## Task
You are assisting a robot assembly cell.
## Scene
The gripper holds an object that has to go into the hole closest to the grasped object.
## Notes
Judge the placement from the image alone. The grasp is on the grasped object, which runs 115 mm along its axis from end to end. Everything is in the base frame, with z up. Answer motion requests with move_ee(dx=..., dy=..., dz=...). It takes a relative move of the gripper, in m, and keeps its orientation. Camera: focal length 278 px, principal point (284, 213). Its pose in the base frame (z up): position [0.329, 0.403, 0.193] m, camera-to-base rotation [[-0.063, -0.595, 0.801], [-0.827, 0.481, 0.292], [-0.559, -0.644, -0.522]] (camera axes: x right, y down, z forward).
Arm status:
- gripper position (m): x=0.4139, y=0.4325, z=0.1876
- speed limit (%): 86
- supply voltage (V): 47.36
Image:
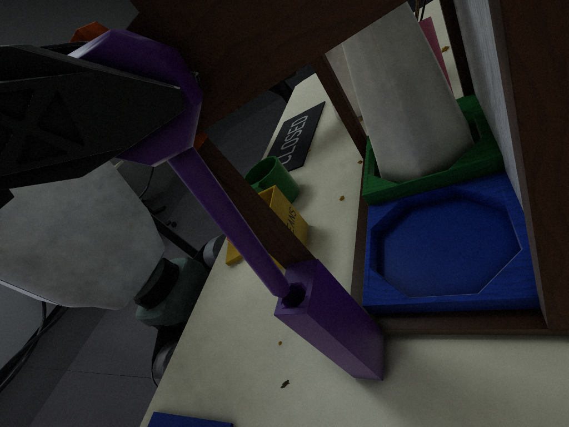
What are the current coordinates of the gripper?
x=0.4139, y=0.4325, z=0.1876
